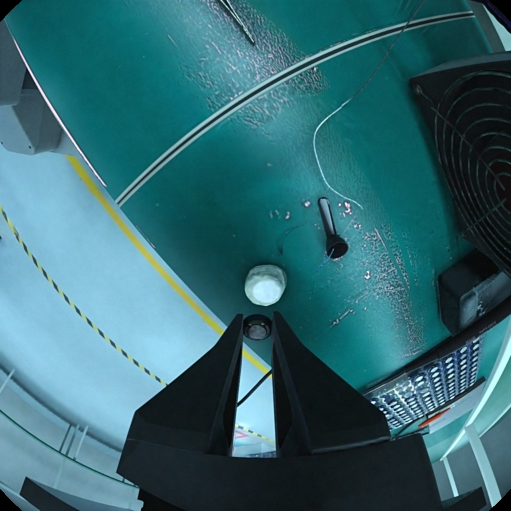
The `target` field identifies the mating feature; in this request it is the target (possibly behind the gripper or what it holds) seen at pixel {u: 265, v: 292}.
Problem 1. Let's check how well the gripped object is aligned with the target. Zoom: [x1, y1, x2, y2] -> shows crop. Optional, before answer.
[220, 260, 320, 360]
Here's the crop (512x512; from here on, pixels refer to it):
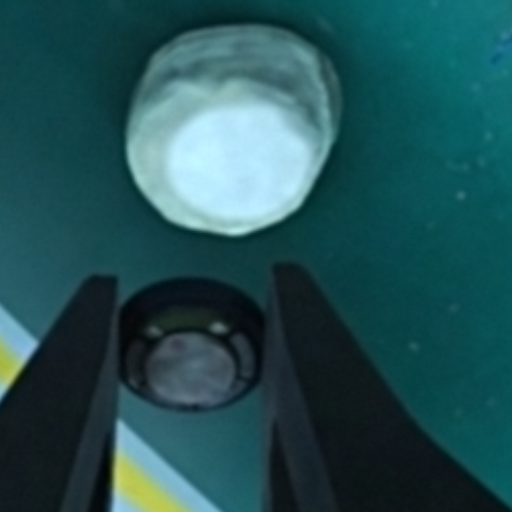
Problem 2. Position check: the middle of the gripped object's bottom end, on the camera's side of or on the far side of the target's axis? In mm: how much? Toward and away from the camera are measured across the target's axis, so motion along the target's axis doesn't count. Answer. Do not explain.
1.8 mm to the camera's side
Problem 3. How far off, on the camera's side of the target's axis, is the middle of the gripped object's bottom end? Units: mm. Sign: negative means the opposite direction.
+1.8
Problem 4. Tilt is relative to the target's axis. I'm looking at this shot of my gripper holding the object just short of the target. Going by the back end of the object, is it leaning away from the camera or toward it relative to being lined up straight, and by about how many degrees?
Toward the camera, 3°
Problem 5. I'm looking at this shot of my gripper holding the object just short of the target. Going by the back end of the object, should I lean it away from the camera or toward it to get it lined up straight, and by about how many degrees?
Away from the camera, 3°
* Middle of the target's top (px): [231, 169]
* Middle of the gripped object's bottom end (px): [190, 337]
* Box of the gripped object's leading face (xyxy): [109, 275, 271, 394]
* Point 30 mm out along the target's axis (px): [237, 348]
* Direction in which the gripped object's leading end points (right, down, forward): [0.02, -0.42, 0.91]
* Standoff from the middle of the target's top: 30.1 mm
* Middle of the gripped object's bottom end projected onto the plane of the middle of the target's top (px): [192, 157]
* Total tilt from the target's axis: 3°
